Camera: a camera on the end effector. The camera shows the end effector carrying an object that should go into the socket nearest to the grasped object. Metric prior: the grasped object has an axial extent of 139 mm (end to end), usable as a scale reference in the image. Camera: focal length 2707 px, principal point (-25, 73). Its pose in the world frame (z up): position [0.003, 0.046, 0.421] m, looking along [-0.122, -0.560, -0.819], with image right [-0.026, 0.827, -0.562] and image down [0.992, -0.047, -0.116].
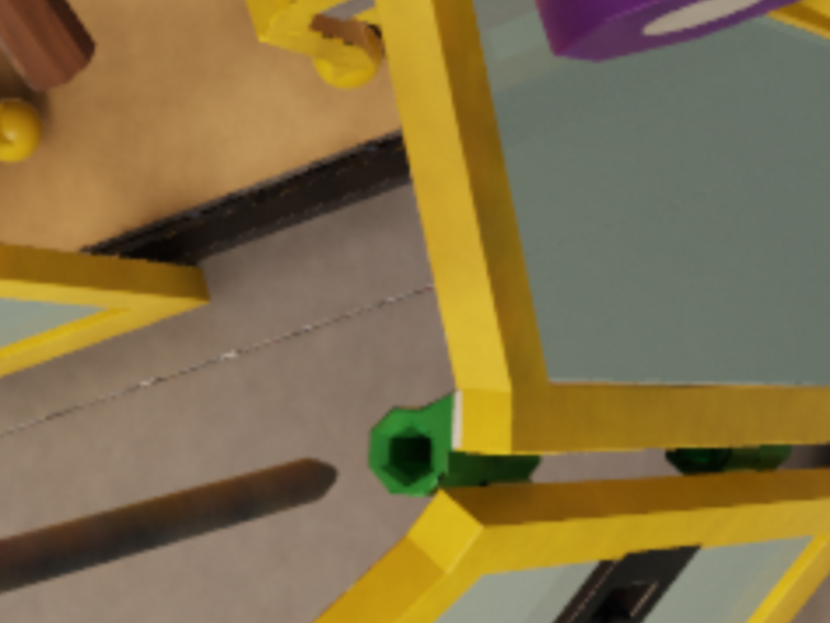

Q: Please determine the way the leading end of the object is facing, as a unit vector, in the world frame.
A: [-0.13, 0.05, -0.99]

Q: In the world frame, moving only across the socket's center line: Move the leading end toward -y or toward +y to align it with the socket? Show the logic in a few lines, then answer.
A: Move toward the bottom of the picture ≈ -2.0 mm, along [1.00, 0.04, 0.00]
Move away from the viewer ≈ 4.4 mm, along [0.04, -1.00, 0.00]
y: -2.0 × 0.04 + 4.4 × -1.0 = -4.5 mm
Final answer: -y

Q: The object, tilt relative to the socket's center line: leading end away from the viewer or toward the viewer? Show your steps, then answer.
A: Leading end at (331, 473)
30 mm back along its center line: (151, 524)
If it were straight, that would be at (164, 475)
The difference has a component of 16.0 px away from the viewer
At about 10.55 px/mm, that's 16.0 / 10.55 = 1.5 mm
Its back end leans asin(1.5 / 30) = 3° that way, so its leading end points toward the viewer
Final answer: Toward

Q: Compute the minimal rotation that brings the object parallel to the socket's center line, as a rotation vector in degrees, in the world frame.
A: [-3, -8, 0]

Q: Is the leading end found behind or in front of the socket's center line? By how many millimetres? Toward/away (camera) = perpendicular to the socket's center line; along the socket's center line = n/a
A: 4.4 mm in front

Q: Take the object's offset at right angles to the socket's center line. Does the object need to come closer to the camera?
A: No.
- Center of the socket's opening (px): (407, 452)
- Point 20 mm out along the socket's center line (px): (315, 451)
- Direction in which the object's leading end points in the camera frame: [0.60, -0.02, 0.80]
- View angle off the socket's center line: 25°
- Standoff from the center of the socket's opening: 25.5 mm
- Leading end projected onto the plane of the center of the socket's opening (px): (448, 472)
